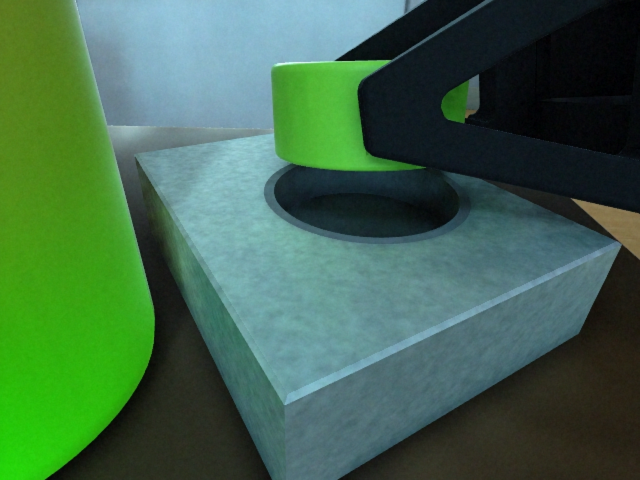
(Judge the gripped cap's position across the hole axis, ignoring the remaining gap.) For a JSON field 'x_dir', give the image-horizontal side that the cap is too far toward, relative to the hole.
left

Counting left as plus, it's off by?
0.9 mm

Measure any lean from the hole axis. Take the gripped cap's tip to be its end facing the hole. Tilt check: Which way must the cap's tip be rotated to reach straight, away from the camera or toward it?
The tip must be rotated 9° away from the camera.

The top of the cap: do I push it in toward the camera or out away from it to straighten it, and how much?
In toward the camera, 9 degrees

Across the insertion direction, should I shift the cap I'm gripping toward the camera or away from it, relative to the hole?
I should shift it toward the camera.

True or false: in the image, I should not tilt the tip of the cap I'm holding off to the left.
False

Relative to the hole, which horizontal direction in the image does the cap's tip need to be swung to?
Left

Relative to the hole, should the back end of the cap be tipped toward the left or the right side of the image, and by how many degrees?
Toward the right side, 4 degrees
